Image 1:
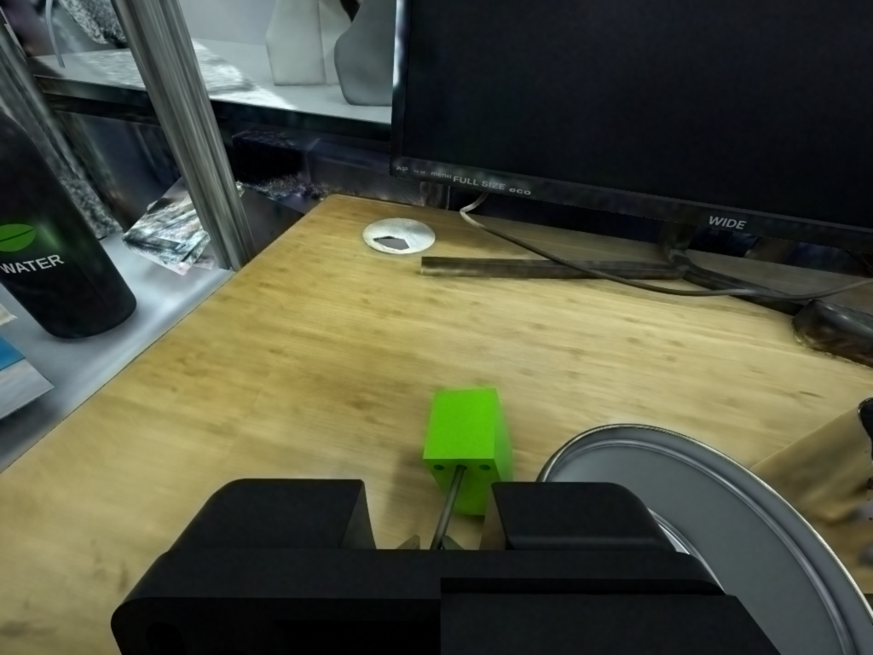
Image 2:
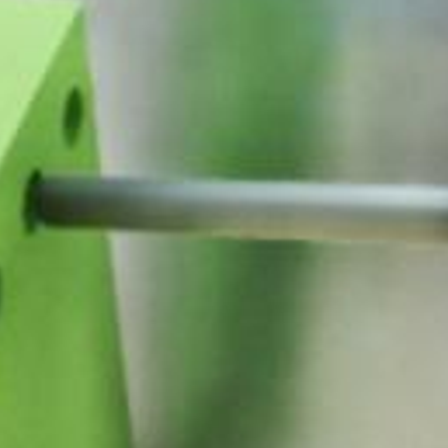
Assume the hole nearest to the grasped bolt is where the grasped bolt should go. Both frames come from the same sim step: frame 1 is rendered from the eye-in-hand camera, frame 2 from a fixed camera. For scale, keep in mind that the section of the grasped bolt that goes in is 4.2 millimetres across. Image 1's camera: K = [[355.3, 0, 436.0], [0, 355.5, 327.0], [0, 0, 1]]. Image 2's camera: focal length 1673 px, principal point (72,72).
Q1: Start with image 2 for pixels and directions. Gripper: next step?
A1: Tilt the grasped bolt's tail end 4° toward the bottom of the picture and 13° away from the viewer, pivoting on its leading end. Then push it straight in.
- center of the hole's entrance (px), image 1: (461,467)
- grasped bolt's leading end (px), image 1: (460,468)
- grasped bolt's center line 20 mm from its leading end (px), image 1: (448,505)
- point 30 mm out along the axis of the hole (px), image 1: (454,534)
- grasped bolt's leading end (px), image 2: (40,201)
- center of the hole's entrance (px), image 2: (33,202)
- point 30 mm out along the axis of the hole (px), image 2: (405,243)
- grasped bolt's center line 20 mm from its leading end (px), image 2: (269,209)
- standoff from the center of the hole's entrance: 0.7 mm
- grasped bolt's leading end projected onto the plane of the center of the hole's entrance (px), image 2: (32,200)
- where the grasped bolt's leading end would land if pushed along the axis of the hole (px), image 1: (460,467)
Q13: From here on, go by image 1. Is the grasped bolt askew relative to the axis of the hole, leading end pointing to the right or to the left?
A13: right
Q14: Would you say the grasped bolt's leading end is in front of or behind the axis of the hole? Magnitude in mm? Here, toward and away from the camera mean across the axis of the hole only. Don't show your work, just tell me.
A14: 0.3 mm in front
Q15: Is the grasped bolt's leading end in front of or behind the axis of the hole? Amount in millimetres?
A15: 0.3 mm in front
